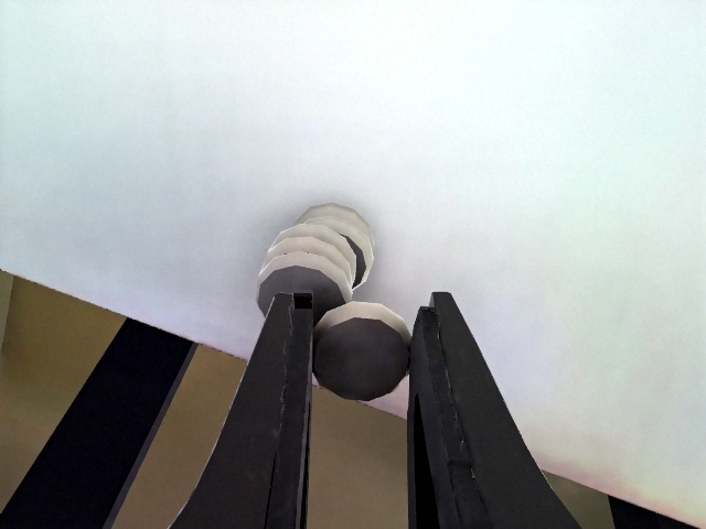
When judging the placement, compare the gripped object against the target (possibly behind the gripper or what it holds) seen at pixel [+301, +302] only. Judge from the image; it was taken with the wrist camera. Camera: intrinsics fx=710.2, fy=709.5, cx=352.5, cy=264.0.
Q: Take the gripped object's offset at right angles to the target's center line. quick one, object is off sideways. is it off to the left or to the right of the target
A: to the right
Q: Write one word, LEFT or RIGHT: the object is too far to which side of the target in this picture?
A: RIGHT
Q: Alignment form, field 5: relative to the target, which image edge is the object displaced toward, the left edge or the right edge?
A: Right edge
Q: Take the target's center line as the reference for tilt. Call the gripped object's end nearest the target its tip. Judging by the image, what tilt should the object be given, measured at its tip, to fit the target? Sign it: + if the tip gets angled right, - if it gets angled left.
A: 5°
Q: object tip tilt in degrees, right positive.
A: -5
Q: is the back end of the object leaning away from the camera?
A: no
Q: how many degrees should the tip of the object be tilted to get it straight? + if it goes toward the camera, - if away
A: +13°
